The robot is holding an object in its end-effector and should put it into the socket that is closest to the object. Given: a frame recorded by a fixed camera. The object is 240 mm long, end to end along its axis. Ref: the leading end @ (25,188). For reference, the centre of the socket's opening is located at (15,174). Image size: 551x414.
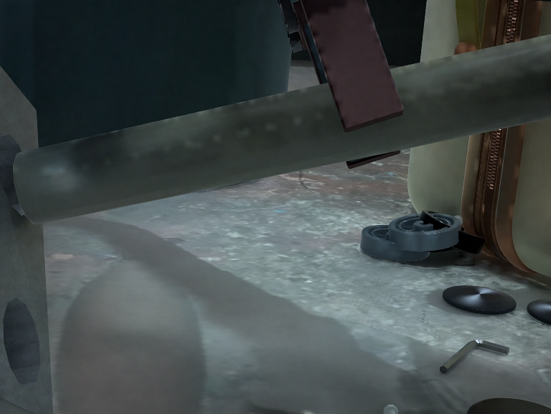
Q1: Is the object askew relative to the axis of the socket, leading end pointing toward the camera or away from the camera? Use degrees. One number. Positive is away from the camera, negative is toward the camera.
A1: 0

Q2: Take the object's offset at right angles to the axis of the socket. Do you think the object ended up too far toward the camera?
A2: Yes

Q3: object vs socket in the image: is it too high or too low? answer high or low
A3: low

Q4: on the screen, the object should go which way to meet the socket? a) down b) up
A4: b

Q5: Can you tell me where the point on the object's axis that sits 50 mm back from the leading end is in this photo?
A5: (156,160)

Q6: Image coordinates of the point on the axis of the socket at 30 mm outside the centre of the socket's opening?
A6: (92,157)

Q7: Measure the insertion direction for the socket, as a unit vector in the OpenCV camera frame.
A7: [-0.98, 0.21, 0.08]

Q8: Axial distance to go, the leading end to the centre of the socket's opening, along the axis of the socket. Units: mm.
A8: 3.5 mm

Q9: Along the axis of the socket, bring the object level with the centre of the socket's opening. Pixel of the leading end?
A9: (16,190)
